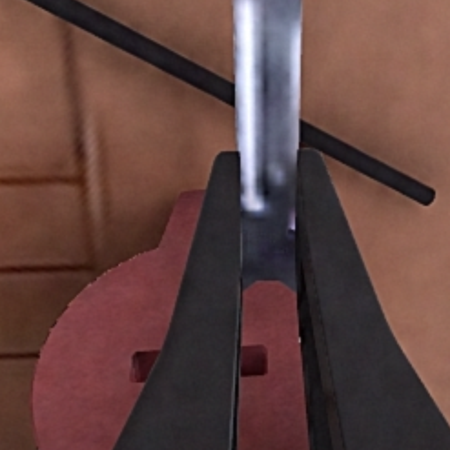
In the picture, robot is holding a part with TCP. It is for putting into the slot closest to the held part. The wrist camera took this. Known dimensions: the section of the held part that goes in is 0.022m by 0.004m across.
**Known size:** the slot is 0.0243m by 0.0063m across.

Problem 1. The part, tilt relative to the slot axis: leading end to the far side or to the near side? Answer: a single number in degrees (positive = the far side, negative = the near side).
-3
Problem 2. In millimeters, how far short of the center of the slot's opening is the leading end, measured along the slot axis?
11.4 mm
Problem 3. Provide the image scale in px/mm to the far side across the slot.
4.9
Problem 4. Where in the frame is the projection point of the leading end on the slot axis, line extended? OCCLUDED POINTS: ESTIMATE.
(195, 322)
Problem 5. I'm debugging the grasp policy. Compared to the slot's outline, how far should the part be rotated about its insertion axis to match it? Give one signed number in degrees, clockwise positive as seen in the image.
-2°
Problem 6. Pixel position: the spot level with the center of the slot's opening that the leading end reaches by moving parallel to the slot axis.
(269, 375)
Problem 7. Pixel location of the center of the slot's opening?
(199, 363)
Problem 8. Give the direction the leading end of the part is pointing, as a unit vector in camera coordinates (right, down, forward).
[-0.02, 0.86, 0.52]
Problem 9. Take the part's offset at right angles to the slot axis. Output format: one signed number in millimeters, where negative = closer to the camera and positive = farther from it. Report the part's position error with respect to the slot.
-3.9
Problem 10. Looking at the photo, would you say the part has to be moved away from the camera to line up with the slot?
Yes
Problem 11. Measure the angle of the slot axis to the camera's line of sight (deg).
35
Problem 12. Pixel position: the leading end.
(268, 335)
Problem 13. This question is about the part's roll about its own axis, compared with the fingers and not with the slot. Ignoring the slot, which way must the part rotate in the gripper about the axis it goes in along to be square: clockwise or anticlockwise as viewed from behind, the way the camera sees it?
anticlockwise
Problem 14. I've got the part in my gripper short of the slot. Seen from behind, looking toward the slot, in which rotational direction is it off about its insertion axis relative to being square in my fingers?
Clockwise
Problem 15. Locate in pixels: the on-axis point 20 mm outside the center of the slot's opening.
(192, 289)
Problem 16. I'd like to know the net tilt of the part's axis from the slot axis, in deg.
3
